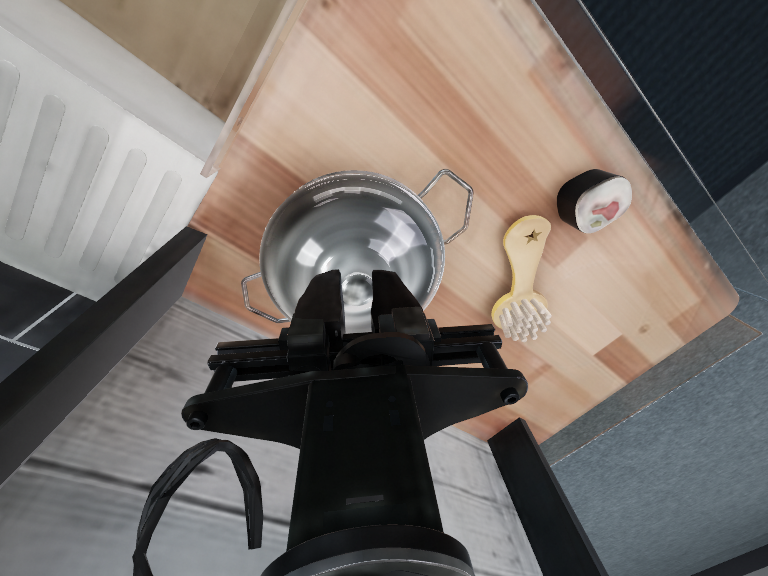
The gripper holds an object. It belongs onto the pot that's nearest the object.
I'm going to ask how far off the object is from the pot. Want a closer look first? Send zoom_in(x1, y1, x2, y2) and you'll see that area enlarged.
zoom_in(190, 70, 500, 380)
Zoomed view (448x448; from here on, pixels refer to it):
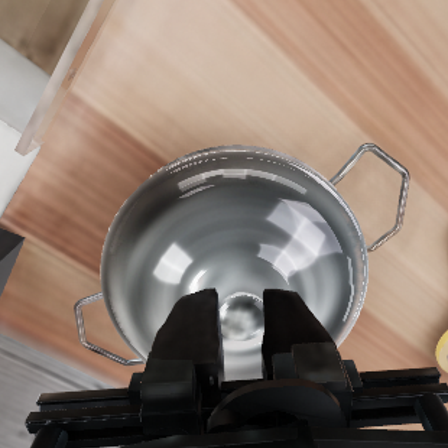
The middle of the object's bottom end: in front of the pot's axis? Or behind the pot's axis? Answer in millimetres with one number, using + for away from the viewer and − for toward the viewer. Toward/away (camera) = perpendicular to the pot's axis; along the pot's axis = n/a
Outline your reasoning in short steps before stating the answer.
Leading end at (239, 286), pot at (240, 275)
Gap along the axis ≈ 16.7 mm
Pushed straight on, it lands at (237, 266)
Its miss has a component of 8.9 px toward the viewer
Scale that way ≈ 2.37 px/mm
Offset = 8.9 / 2.37 = 3.8 mm
Answer: -3.8
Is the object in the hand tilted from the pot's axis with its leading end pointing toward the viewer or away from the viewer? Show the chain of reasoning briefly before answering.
Leading end at (239, 286)
20 mm back along its center line: (242, 315)
If it were straight, that would be at (242, 316)
The difference has a component of 1.6 px toward the viewer
At about 2.73 px/mm, that's 1.6 / 2.73 = 0.6 mm
Its tail end leans asin(0.6 / 20) = 2° that way, so its leading end points away from the viewer
Answer: Away
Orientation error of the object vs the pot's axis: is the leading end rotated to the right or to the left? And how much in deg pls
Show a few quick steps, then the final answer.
Leading end at (239, 286)
20 mm back along its center line: (242, 315)
If it were straight, that would be at (242, 316)
The difference has a component of 1.1 px to the right
At about 3.22 px/mm, that's 1.1 / 3.22 = 0.3 mm
Its tail end leans asin(0.3 / 20) = 1° that way, so its leading end points to the left
Answer: Left, 1 deg
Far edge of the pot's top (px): (248, 373)
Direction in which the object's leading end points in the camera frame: [-0.13, -0.49, 0.86]
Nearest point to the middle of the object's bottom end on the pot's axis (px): (242, 296)
